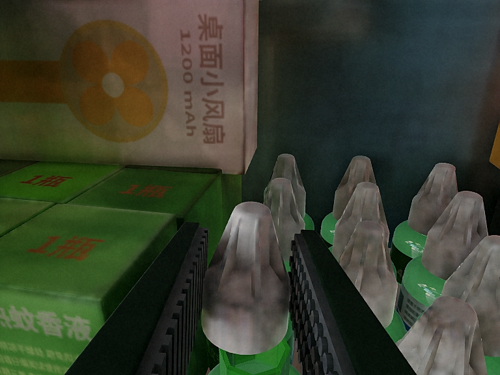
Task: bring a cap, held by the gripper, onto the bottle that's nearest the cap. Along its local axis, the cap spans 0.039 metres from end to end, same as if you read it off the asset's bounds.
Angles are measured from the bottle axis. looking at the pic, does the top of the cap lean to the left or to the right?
right

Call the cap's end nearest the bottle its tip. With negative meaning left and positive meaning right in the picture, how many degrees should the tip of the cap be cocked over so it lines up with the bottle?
3.8°

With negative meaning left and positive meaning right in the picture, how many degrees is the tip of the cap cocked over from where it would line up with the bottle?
-3.8°

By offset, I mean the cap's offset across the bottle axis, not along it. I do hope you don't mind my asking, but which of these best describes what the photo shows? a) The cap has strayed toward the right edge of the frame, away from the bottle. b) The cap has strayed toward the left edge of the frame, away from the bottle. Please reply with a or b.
b

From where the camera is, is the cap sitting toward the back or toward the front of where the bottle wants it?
back

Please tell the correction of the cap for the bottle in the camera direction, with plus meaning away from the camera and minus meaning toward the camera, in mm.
-6 mm

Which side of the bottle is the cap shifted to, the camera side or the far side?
The far side, 6 mm.
